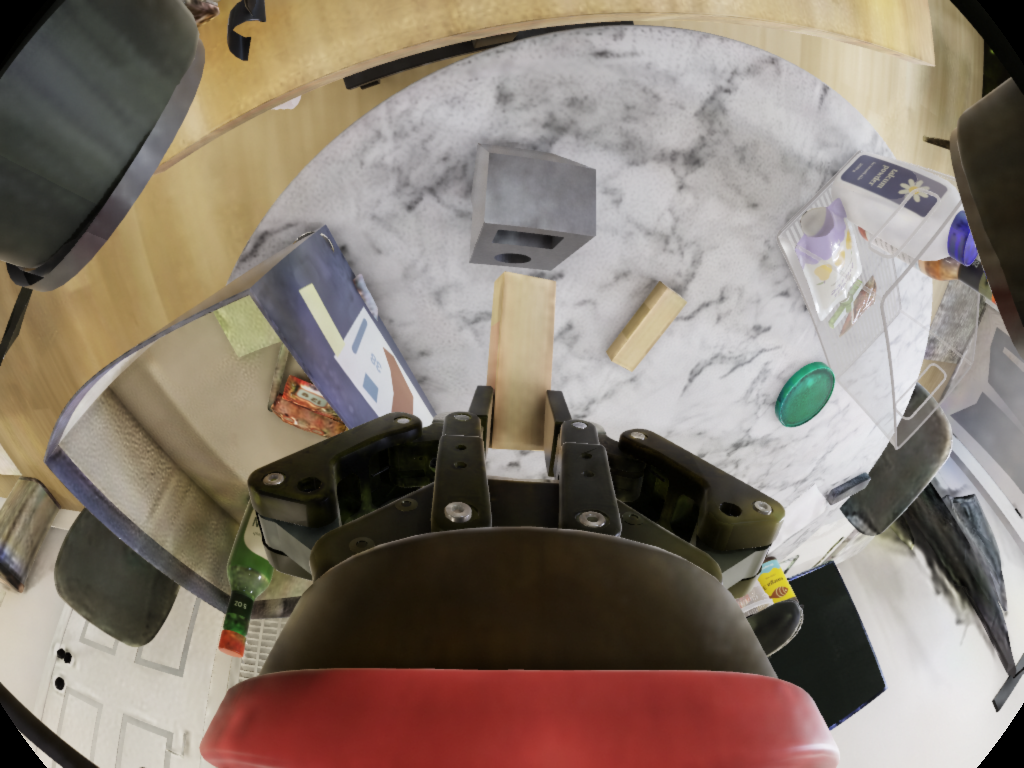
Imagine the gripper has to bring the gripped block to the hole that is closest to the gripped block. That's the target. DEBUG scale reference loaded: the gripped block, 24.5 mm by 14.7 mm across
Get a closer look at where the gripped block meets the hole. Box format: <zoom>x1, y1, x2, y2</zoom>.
<zoom>350, 220, 720, 590</zoom>
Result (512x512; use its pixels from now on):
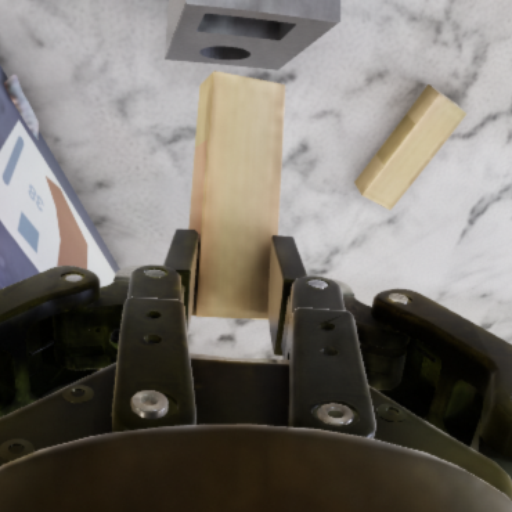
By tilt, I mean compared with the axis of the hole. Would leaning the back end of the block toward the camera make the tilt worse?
Yes
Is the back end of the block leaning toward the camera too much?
Yes
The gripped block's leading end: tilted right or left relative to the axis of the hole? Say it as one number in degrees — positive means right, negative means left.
+1
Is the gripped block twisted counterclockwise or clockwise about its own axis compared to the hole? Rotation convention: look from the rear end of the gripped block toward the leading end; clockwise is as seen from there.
clockwise
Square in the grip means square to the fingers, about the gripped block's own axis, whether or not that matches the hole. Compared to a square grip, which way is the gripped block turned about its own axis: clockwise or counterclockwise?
clockwise
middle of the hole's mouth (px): (245, 27)
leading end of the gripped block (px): (242, 84)
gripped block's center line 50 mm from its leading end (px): (232, 238)
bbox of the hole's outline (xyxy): [196, 13, 297, 40]
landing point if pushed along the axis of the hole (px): (244, 26)
